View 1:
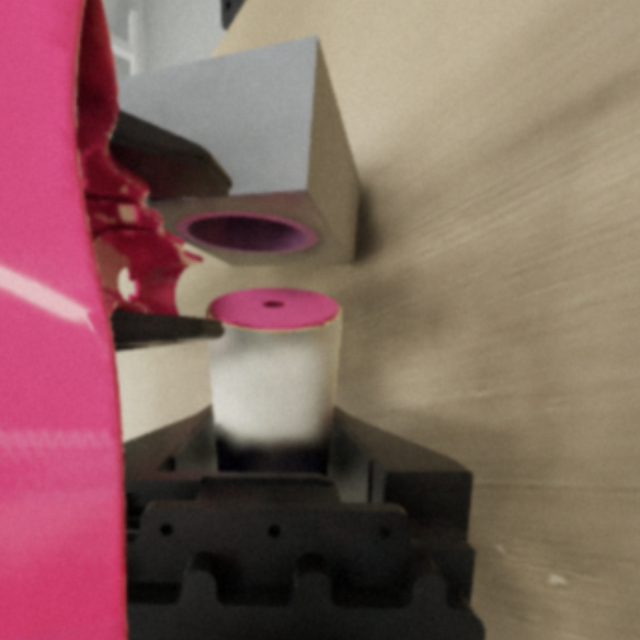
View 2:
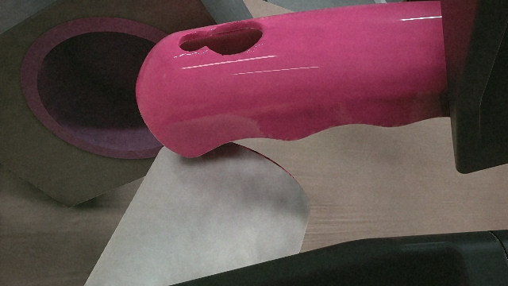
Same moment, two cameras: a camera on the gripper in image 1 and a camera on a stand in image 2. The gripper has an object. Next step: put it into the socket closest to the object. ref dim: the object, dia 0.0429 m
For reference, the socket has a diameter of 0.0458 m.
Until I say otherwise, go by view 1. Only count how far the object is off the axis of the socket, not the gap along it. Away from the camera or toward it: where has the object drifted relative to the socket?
Toward it
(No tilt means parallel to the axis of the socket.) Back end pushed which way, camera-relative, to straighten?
Toward the camera.
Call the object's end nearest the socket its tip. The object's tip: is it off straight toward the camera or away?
Toward, by 23°.
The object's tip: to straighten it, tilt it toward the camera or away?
Away, by 23°.
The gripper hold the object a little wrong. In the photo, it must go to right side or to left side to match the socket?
Left side
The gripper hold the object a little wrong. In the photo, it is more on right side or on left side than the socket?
Right side
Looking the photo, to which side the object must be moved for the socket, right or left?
Left
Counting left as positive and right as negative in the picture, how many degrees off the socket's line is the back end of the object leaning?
-4°
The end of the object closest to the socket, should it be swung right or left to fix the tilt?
It should be swung right.
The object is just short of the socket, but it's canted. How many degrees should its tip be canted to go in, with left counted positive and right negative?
-4°
